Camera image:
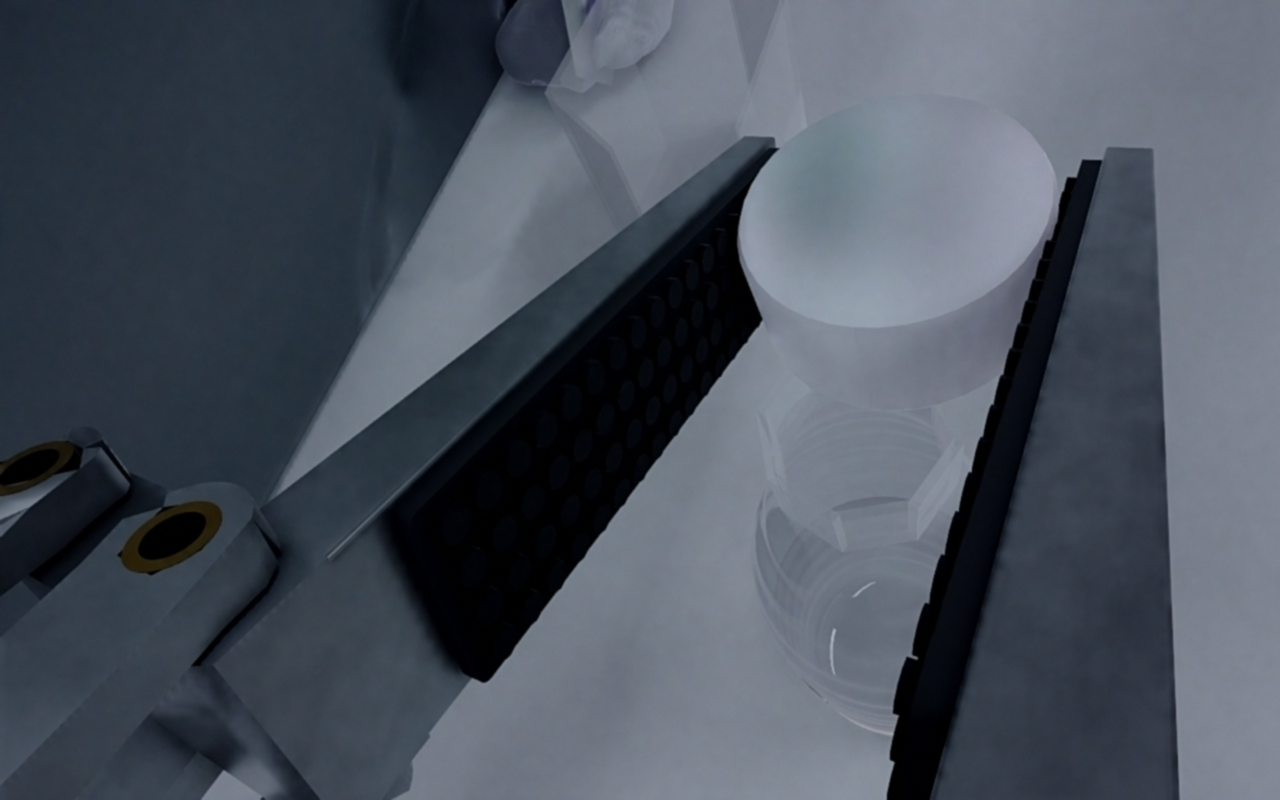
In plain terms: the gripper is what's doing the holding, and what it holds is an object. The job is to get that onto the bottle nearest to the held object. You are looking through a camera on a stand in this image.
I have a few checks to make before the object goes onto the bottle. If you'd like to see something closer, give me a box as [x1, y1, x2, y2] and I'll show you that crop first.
[620, 120, 1200, 700]
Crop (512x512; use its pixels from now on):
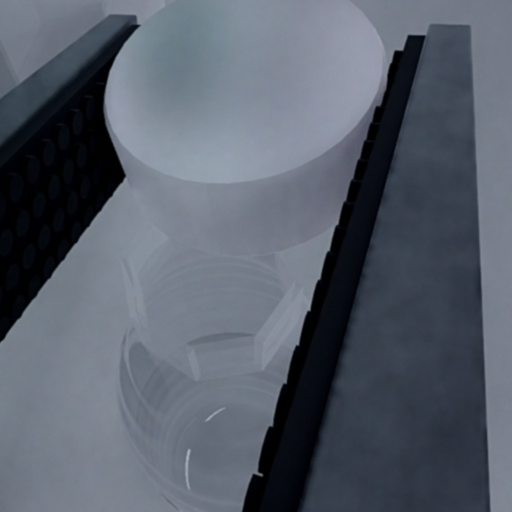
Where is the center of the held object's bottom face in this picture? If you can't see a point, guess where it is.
(245, 159)
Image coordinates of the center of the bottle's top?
(206, 270)
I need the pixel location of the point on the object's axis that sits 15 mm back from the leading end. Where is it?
(236, 91)
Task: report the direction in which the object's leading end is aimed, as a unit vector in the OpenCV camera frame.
[0.35, 0.47, 0.81]
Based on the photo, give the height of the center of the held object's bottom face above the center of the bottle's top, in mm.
12.7 mm
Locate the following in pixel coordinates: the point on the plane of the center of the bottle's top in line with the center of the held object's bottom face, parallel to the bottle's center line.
(246, 202)
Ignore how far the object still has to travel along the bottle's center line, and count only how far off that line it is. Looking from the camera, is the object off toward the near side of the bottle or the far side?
Far side
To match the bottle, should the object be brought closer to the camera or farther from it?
Closer
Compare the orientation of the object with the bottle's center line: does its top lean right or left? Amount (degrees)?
Left, 3°
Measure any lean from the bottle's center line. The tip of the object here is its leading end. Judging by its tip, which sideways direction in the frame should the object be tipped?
Left
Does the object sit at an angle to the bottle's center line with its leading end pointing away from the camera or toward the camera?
Toward
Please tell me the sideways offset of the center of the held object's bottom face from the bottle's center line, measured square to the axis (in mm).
13.2 mm
